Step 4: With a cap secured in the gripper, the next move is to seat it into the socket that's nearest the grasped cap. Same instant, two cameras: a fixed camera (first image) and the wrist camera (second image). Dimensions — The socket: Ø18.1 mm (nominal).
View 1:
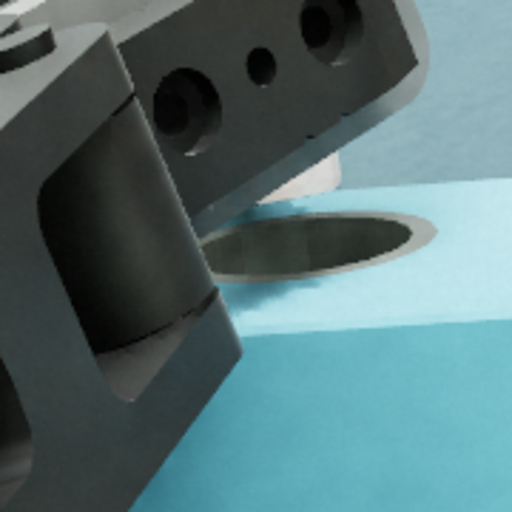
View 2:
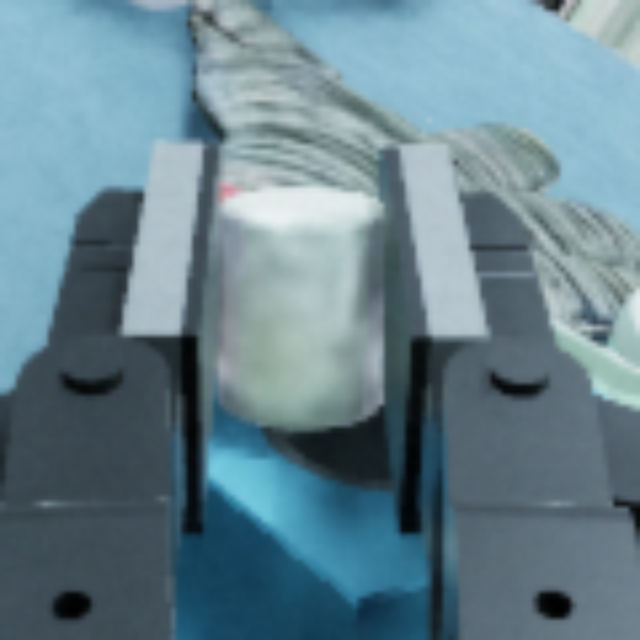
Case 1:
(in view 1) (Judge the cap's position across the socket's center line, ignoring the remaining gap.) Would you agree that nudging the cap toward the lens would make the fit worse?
No
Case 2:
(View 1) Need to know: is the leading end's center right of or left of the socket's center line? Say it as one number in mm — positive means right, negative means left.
-5
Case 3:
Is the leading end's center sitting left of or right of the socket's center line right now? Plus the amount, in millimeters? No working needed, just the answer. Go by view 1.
5 mm left
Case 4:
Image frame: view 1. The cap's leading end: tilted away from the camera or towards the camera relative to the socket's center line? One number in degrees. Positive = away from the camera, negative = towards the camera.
-10
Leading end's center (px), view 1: (237, 203)
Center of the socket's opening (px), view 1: (300, 245)
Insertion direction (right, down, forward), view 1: [0.11, 0.98, 0.18]
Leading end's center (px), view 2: (299, 404)
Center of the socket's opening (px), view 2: (365, 438)
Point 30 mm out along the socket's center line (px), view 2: (418, 170)
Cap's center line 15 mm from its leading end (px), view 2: (302, 265)
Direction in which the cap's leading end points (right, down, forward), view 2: [-0.03, 0.98, 0.18]
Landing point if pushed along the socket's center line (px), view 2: (295, 428)
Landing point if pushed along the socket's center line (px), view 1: (241, 235)
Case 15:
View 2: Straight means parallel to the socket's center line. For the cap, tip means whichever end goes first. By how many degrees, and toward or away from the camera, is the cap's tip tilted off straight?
5 degrees, toward the camera.
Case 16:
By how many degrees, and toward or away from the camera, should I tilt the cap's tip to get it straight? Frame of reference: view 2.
5 degrees, away from the camera.
